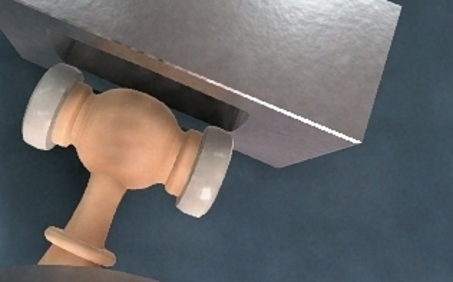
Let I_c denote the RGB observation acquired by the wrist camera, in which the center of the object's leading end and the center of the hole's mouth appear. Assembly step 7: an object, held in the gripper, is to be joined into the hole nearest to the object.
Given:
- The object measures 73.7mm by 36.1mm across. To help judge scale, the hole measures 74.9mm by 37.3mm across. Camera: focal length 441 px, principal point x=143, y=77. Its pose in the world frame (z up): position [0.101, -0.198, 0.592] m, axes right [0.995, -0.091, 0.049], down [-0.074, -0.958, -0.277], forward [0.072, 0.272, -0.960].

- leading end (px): x=145, y=95
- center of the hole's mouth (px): x=144, y=84
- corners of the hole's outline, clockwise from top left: x=42, y=24, x=255, y=114, x=230, y=133, x=60, y=61
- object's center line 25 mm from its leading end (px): x=120, y=154
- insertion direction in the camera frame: [0.40, -0.87, 0.27]
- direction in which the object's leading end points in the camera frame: [0.39, -0.87, 0.32]
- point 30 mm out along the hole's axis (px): x=109, y=160
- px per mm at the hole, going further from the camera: 0.7
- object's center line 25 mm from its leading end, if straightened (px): x=119, y=154
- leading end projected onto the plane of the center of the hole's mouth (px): x=146, y=94
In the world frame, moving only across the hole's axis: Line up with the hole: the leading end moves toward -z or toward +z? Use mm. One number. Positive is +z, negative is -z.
13
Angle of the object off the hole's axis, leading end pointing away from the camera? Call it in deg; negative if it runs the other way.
3
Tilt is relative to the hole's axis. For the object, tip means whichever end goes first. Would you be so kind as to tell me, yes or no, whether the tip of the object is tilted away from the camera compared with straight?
Yes
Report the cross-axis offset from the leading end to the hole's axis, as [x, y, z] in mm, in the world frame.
[-1.3, 0.7, 13.2]
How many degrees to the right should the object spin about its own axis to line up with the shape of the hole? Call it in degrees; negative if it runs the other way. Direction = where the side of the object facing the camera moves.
-1
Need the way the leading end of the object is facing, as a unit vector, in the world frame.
[0.47, 0.88, -0.05]
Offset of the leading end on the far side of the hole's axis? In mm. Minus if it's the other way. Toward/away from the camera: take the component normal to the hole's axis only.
13
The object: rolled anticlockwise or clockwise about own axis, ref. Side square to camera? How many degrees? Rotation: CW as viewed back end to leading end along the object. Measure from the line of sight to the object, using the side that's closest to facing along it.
4° anticlockwise
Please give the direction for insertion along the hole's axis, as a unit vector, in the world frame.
[0.48, 0.88, 0.00]
